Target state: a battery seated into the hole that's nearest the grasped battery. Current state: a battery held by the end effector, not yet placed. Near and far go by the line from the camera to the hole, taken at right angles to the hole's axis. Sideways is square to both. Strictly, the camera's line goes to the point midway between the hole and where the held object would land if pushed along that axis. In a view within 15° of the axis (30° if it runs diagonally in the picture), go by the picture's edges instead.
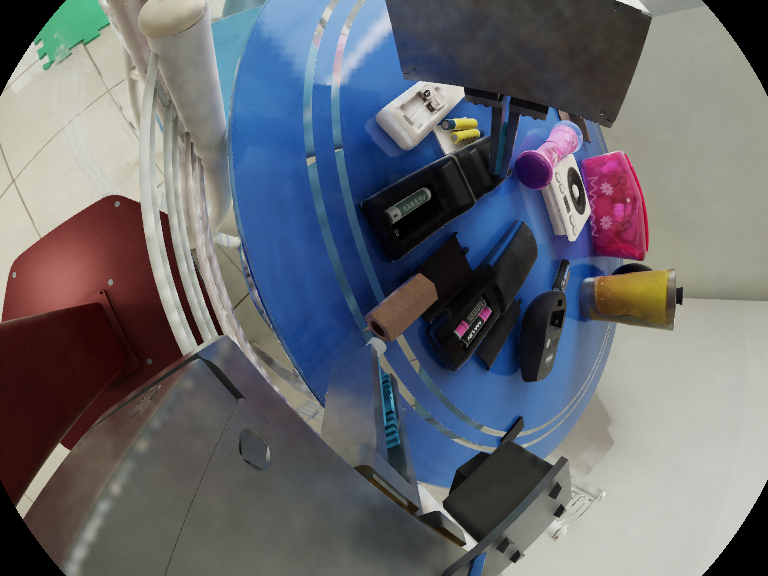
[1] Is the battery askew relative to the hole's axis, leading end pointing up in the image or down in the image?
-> up

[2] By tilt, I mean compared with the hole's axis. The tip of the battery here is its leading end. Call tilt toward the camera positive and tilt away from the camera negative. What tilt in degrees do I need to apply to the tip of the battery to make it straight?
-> +13°

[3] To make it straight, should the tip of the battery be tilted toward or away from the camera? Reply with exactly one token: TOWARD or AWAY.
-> TOWARD
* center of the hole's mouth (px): x=377, y=329
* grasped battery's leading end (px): x=379, y=342
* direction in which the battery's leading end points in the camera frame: [0.52, -0.58, 0.63]
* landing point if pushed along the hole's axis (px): x=387, y=335
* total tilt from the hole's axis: 15°
